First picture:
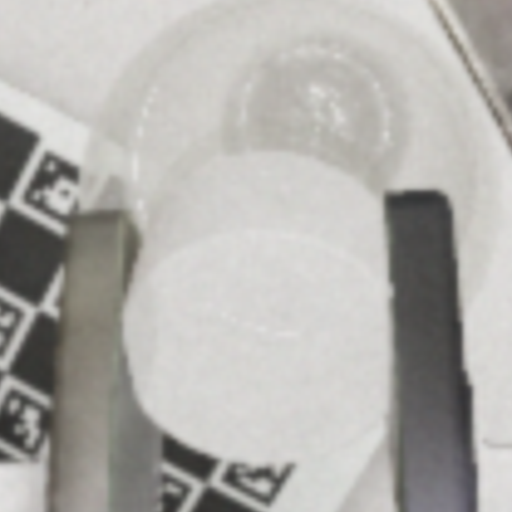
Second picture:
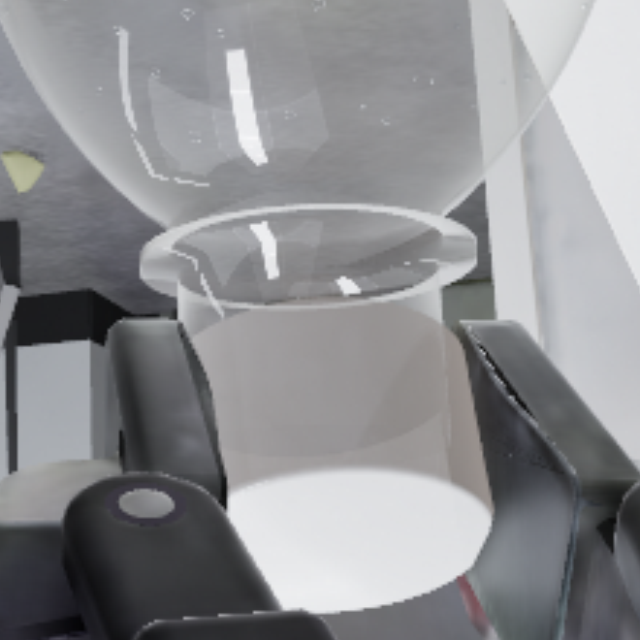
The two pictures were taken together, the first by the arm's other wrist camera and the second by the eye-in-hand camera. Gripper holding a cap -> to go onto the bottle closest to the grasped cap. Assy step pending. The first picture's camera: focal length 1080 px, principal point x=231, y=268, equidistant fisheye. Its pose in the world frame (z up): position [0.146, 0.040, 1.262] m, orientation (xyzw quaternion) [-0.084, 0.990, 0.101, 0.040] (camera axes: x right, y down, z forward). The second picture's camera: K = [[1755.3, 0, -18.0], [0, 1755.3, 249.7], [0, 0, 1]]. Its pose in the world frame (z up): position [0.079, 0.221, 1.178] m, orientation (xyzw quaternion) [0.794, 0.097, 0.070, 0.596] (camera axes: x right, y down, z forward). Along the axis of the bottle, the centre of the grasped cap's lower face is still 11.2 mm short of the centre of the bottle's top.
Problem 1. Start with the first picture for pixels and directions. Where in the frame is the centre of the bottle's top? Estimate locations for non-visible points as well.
x=274, y=247

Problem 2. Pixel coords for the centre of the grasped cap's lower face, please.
x=269, y=268

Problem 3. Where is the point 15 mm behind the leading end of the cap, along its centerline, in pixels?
x=264, y=344

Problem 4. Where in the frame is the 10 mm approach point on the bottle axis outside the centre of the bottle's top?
x=269, y=262

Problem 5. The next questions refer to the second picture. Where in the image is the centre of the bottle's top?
x=306, y=273

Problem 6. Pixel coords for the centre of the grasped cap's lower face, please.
x=311, y=382

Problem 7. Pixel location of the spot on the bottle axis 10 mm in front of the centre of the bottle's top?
x=311, y=371

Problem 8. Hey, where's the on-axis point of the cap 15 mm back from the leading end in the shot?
x=329, y=521

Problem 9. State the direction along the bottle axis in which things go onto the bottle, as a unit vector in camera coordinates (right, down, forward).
[0.00, -0.96, 0.28]

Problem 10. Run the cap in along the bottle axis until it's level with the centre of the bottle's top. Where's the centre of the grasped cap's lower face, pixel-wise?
x=306, y=272

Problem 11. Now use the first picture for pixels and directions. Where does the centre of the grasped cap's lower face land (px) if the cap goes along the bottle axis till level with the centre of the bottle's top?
x=275, y=251

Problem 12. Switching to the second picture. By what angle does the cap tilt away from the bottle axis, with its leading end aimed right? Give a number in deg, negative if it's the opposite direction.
-3.8

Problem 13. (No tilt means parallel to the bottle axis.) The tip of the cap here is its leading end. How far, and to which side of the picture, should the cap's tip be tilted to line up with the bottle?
3.8° to the right

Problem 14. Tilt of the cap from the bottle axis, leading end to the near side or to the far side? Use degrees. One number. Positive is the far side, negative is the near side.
19.4

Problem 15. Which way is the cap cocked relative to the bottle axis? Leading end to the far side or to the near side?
Far side
